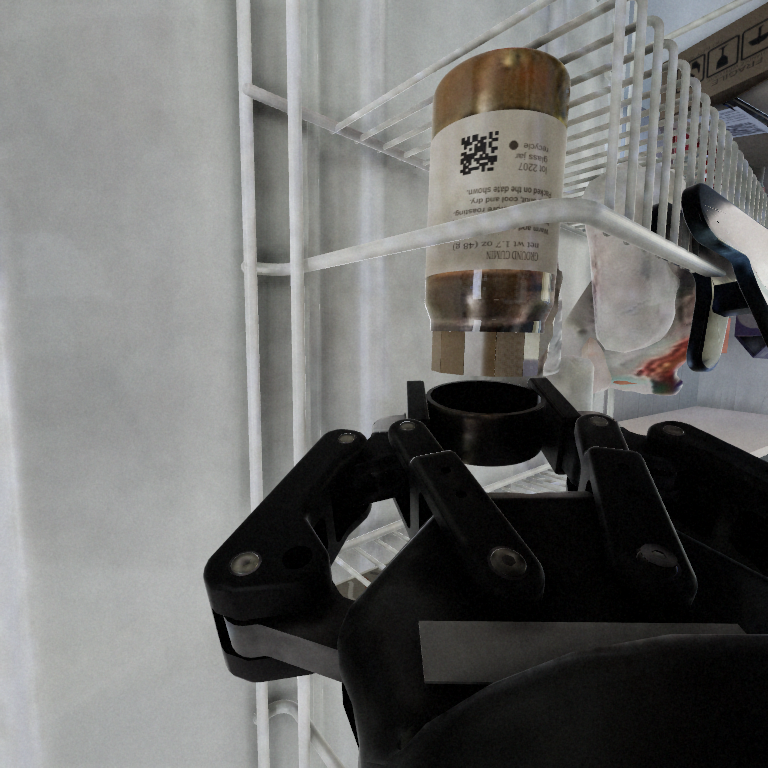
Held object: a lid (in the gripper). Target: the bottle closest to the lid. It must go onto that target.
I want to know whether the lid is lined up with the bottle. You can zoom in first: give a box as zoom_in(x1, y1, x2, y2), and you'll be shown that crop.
zoom_in(360, 300, 560, 500)
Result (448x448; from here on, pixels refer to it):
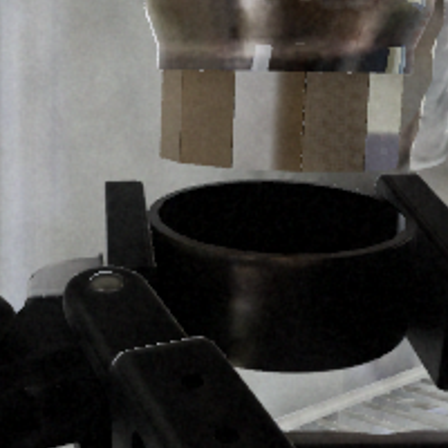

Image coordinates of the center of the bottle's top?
[276, 160]

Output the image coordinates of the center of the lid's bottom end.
[277, 213]

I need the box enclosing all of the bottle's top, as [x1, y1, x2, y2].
[162, 152, 397, 172]

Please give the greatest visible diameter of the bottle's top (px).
235 px

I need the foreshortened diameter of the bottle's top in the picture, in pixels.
18 px

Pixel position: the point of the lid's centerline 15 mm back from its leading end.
[274, 296]

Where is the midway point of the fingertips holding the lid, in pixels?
[252, 220]

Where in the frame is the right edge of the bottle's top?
[399, 165]

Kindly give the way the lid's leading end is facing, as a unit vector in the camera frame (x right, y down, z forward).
[-0.03, -0.96, -0.27]

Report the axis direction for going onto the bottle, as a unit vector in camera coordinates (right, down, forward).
[0.02, -0.99, -0.12]

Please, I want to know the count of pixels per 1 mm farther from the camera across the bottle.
0.5

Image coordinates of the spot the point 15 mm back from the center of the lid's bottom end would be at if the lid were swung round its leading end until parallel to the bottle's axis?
[273, 300]

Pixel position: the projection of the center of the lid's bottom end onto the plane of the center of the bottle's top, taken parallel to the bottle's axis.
[280, 161]

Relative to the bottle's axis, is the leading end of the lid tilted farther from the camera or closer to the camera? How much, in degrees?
closer, 10 degrees

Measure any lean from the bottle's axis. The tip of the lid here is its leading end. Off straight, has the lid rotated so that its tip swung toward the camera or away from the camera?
Toward the camera

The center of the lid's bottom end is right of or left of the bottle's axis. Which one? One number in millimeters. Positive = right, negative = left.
1

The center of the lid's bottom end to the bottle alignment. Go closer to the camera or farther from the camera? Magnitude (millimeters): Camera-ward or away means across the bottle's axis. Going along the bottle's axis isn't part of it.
Unclear from this view: somewhere between 8 mm closer and 12 mm farther. I'd look again from closer, or from another side.

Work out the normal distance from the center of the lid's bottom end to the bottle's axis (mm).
1 mm
